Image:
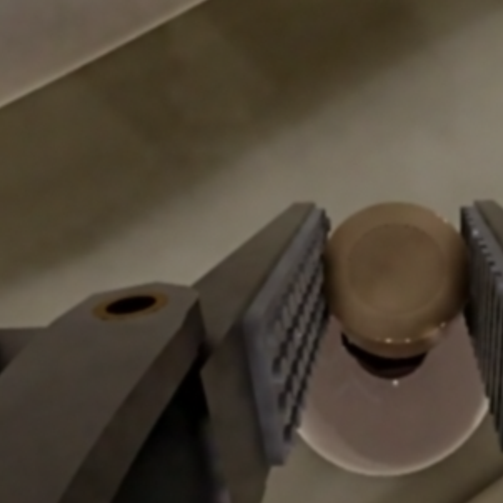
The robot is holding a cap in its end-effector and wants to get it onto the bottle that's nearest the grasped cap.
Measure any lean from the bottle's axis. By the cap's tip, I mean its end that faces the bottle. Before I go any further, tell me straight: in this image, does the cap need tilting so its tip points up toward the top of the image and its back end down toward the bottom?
Yes
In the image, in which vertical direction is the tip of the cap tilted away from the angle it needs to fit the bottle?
Down
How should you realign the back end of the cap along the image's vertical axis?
Tilt it down
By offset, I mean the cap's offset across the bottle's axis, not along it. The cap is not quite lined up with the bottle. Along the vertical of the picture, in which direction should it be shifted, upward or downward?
Downward
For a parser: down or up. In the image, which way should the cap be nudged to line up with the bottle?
down
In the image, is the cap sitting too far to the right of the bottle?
Yes
